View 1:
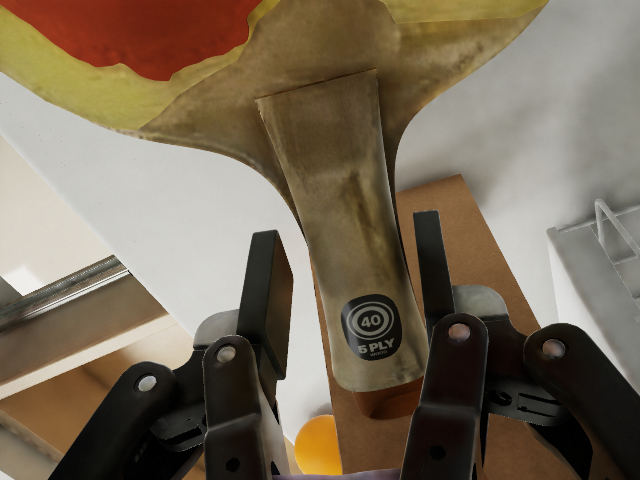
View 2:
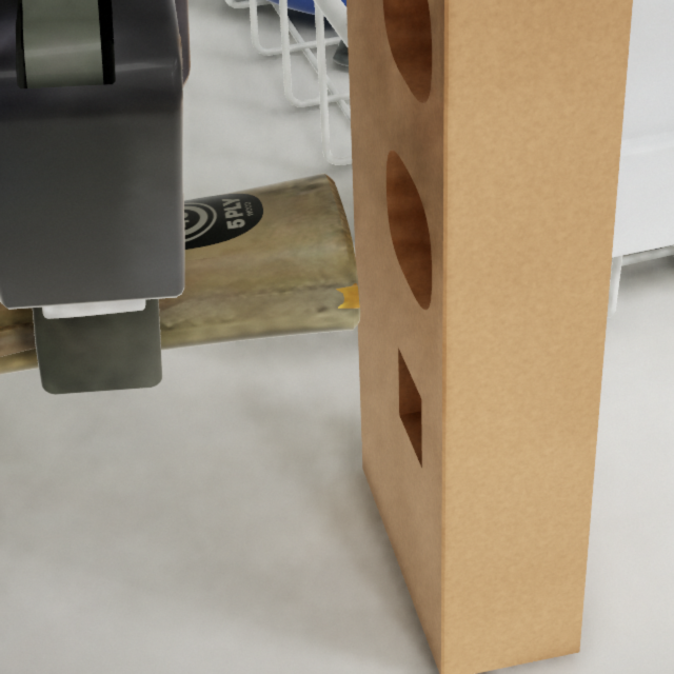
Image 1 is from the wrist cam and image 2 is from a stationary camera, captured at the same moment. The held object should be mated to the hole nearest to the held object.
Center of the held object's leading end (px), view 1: [382, 360]
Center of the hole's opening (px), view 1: [401, 381]
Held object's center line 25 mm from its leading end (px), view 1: [371, 307]
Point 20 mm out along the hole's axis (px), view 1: [390, 345]
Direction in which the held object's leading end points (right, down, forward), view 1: [0.20, 0.77, 0.60]
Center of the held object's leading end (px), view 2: [347, 249]
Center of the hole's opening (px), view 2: [408, 229]
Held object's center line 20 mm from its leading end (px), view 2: [246, 263]
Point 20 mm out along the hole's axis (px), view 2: [310, 244]
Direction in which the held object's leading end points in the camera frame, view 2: [0.99, -0.14, 0.07]
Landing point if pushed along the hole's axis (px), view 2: [413, 239]
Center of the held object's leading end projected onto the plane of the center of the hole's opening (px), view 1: [390, 384]
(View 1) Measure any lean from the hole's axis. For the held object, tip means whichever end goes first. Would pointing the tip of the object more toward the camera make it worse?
Yes
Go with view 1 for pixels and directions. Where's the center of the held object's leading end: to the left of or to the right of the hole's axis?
Left
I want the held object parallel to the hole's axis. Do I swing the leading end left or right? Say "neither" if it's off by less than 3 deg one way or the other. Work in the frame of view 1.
Right
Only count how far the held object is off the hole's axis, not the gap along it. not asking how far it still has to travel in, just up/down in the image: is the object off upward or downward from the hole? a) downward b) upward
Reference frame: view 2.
a
